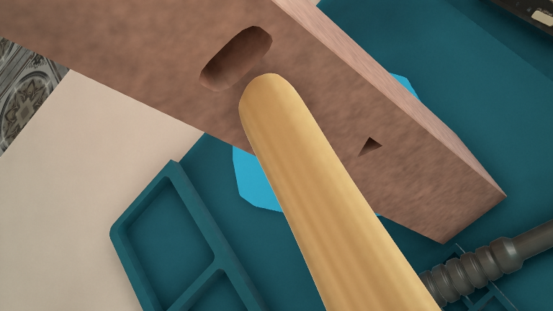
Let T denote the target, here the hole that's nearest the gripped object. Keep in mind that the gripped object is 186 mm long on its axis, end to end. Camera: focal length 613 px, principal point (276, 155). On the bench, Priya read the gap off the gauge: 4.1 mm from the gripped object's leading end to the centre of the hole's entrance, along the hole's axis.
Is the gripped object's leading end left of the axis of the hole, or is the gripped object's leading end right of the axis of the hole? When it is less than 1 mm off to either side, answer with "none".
none
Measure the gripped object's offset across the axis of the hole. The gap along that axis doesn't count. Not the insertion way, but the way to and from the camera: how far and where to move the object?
2.8 mm closer to the camera
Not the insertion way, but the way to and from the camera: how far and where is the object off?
2.8 mm too far from the camera
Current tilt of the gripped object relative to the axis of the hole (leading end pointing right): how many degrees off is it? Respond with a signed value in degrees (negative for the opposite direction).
2
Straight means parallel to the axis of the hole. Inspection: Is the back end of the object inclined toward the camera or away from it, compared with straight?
The back end is inclined 7° toward the camera.
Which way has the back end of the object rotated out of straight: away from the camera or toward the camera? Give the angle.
Toward the camera, 7°
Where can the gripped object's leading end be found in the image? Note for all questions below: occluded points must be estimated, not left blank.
(255, 84)
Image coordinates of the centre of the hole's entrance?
(235, 60)
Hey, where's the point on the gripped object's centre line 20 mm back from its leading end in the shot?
(302, 170)
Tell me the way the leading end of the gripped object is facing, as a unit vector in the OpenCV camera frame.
[-0.35, -0.68, 0.65]
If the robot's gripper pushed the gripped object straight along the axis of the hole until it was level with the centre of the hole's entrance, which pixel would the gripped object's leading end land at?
(245, 68)
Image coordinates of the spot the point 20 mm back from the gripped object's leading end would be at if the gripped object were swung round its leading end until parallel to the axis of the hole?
(311, 176)
